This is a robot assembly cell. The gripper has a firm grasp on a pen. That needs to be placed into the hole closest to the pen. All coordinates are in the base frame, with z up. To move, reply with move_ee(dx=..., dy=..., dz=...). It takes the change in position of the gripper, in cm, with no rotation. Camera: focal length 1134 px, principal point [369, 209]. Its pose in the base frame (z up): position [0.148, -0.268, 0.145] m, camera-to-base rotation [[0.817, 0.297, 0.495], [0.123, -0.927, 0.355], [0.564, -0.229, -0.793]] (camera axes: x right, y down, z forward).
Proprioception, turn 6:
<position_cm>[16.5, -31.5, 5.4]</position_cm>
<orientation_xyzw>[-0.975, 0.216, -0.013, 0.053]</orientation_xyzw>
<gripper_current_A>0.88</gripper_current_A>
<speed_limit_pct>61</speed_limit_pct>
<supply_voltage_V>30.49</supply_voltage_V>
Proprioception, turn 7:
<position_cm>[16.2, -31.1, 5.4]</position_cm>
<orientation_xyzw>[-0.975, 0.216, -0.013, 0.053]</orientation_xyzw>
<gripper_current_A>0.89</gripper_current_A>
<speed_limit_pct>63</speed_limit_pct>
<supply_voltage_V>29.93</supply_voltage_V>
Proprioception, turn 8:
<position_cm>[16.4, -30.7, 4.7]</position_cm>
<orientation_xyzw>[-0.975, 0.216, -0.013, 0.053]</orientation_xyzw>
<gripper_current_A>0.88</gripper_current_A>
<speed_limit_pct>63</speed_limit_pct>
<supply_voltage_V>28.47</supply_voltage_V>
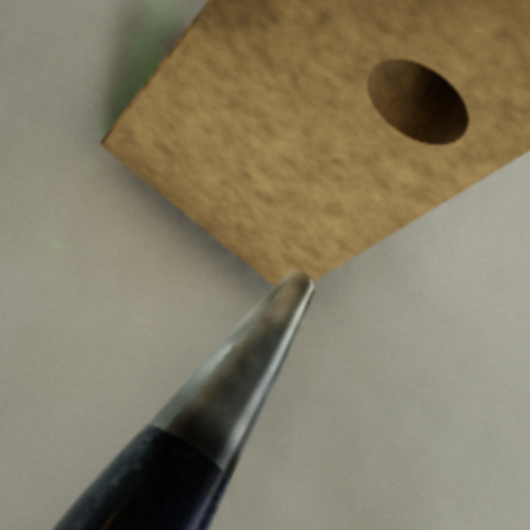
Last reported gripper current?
0.88 A
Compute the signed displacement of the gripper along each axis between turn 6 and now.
[-0.1, 0.8, -0.7]
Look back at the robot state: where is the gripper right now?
[16.4, -30.7, 4.7]
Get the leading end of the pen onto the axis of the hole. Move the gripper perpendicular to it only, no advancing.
move_ee(dx=0.0, dy=0.0, dz=-0.2)
